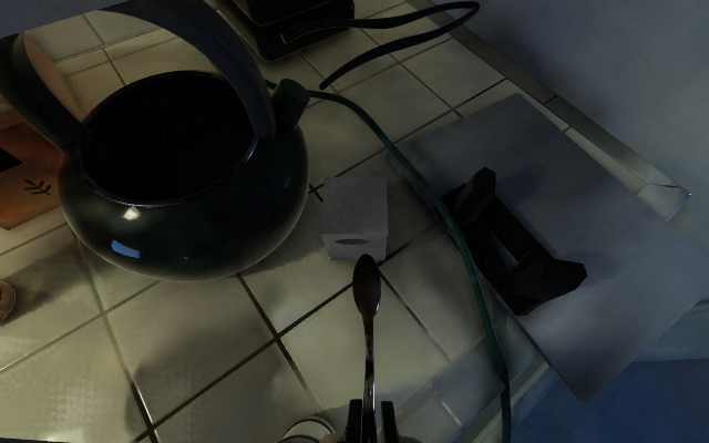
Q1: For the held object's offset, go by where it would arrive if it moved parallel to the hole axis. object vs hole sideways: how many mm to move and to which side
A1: 12.1 mm, left
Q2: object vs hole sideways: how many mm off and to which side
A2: 12.1 mm, right
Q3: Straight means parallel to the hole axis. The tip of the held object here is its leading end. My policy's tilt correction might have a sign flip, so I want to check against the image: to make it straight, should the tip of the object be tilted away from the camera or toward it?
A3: The tip should be tilted toward the camera.
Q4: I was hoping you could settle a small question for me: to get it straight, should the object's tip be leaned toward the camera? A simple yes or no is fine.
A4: Yes
